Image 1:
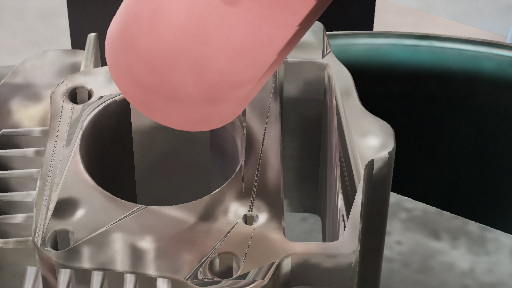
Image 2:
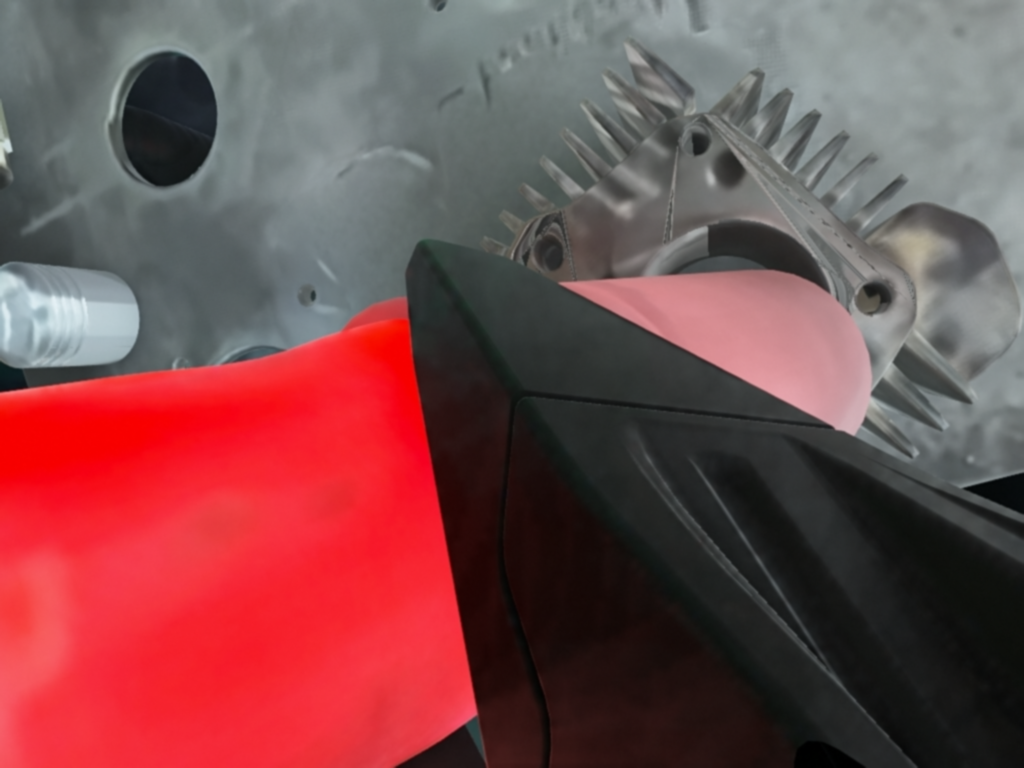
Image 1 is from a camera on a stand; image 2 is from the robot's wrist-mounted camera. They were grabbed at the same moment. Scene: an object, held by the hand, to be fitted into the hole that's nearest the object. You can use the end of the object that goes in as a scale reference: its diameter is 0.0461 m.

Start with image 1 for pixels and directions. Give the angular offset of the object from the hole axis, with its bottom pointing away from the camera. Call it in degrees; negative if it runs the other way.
+16

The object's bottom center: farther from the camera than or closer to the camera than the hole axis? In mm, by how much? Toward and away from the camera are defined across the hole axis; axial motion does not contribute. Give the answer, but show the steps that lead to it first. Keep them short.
Bottom at [181, 61], hole at [162, 144]
Gap along the axis ≈ 21.0 mm
Pushed straight in, it lands at [182, 112]
Its miss has a component of 31.4 px farther from the camera
Scale that way ≈ 2.38 px/mm
Offset = 31.4 / 2.38 = 13.2 mm
Final answer: 13.2 mm farther

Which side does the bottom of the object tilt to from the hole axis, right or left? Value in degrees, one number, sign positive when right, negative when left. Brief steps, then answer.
Bottom at [181, 61]
20 mm back along its center line: [205, 25]
If it were straight, that would be at [179, 8]
The difference has a component of 25.4 px right
At about 3.56 px/mm, that's 25.4 / 3.56 = 7.1 mm
Its top leans asin(7.1 / 20) = 21° that way, so its bottom points left
Final answer: -21

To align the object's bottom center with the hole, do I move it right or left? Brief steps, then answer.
Bottom at [181, 61], hole at [162, 144]
Gap along the axis ≈ 21.0 mm
Pushed straight in, it lands at [182, 112]
Its miss has a component of 21.7 px right
Scale that way ≈ 3.36 px/mm
Offset = 21.7 / 3.36 = 6.5 mm
Final answer: Left
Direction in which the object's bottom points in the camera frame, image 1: [-0.38, 0.46, 0.80]
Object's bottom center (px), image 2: [755, 375]
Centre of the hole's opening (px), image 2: [726, 317]
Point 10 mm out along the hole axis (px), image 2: [727, 316]
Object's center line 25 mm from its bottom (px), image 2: [704, 395]
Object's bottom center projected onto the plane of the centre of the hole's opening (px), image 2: [750, 371]
